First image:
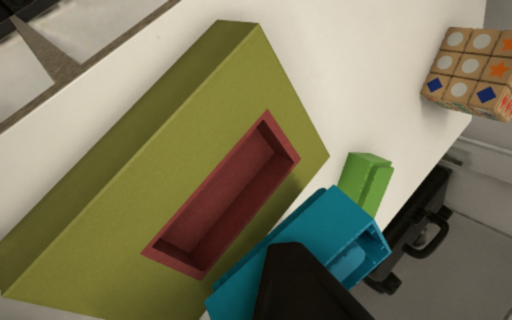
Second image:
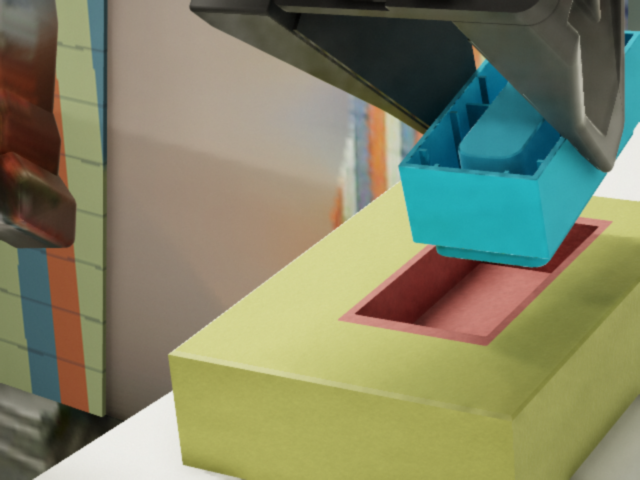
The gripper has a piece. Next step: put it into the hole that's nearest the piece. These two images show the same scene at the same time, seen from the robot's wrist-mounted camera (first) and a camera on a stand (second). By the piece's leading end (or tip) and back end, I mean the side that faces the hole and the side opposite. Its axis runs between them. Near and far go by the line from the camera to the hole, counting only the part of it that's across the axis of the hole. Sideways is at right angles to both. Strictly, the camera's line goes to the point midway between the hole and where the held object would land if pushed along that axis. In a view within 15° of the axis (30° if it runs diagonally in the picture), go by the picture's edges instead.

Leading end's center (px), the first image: (280, 247)
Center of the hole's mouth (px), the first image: (232, 199)
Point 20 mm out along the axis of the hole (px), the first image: (261, 224)
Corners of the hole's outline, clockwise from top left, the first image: (263, 118), (294, 163), (203, 272), (151, 246)
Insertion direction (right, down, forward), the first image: [-0.61, -0.37, 0.70]
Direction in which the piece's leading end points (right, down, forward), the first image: [-0.46, -0.51, 0.73]
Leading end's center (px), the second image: (538, 190)
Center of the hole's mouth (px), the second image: (481, 268)
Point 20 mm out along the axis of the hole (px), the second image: (477, 189)
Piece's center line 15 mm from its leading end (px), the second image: (529, 132)
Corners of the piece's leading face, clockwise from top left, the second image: (532, 120), (637, 128), (544, 270), (431, 256)
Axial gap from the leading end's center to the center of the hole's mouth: 23 mm
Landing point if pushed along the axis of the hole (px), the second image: (542, 281)
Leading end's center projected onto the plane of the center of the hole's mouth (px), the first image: (247, 219)

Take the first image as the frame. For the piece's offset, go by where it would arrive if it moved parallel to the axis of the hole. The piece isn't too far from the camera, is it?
Yes, it is.

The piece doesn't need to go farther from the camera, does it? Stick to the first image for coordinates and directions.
No, it doesn't.

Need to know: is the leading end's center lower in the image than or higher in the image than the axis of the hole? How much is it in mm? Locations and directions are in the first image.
2 mm lower

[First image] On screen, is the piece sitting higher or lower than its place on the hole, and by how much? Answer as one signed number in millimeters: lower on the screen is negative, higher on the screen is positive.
-2 mm

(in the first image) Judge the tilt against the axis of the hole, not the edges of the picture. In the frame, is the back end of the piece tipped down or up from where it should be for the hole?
down

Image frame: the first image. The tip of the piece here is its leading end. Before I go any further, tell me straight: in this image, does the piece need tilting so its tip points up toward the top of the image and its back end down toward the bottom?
No

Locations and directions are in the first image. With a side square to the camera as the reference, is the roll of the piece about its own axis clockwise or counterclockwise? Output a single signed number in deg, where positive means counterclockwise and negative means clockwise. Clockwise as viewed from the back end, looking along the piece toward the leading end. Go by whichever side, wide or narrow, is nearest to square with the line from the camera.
9
